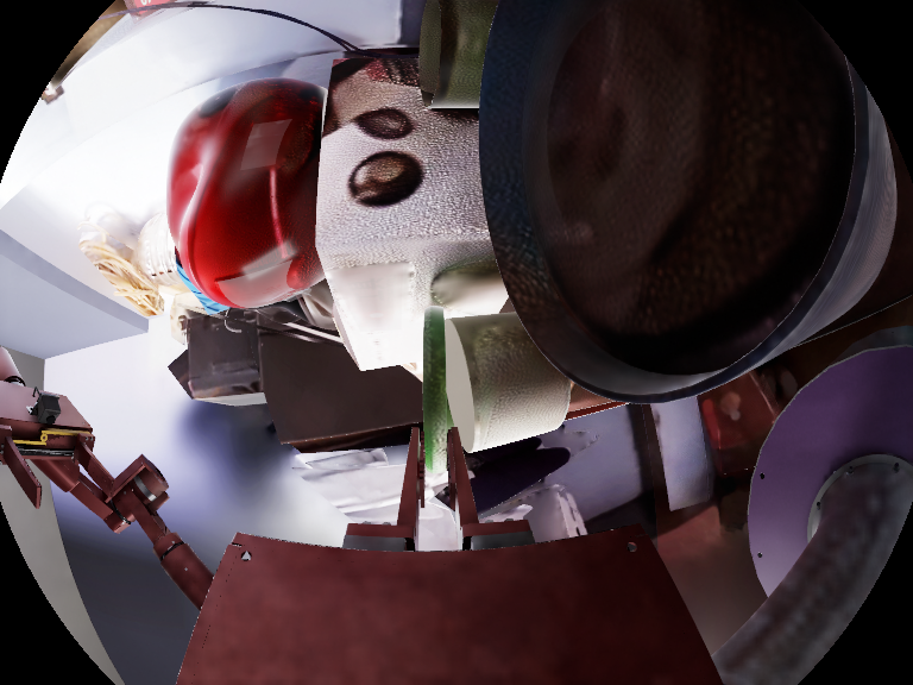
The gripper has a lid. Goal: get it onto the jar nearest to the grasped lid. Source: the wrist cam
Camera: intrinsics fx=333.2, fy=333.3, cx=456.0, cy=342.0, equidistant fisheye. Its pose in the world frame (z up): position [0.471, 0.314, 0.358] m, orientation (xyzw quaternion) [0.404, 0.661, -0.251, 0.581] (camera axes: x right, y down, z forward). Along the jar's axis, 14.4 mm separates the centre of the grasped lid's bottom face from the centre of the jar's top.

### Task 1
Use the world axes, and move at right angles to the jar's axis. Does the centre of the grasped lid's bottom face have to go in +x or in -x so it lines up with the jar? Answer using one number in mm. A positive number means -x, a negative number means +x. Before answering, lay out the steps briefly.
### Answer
Move down in the image ≈ -1.3 mm, along [0.73, 0.68, 0.00]
Move away from the camera ≈ 29.6 mm, along [0.68, -0.73, 0.00]
x: -1.3 × 0.73 + 29.6 × 0.68 = 19.2 mm
So: -19.2

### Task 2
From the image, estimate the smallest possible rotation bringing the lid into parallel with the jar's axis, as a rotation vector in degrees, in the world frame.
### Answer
[-11, 2, 0]

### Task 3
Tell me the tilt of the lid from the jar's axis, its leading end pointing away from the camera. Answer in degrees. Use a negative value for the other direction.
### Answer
-7

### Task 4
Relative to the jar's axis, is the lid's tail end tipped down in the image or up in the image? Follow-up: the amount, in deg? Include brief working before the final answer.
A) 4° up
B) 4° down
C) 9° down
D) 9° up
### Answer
Leading end at (443, 389)
10 mm back along its center line: (429, 389)
If it were straight, that would be at (430, 391)
The difference has a component of 2.1 px up in the image
At about 1.38 px/mm, that's 2.1 / 1.38 = 1.5 mm
Its tail end leans asin(1.5 / 10) = 9° that way, so its leading end points down in the image
So: D

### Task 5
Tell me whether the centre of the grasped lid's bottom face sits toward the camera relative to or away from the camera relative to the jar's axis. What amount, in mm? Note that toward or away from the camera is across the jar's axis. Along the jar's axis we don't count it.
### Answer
Hard to tell from this view: somewhere between 47.0 mm toward and 24.0 mm toward. I'd look again from closer, or from another side.

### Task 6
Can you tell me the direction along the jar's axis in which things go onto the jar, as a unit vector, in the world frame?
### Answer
[0.00, 0.00, -1.00]
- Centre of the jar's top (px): (455, 386)
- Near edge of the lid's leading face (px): (446, 387)
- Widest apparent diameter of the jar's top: 137 px
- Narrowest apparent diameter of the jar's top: 25 px
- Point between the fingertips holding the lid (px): (435, 442)
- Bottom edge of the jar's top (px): (466, 452)
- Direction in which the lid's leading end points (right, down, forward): [1.00, -0.01, 0.07]
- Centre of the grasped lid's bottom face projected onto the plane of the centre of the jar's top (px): (462, 386)
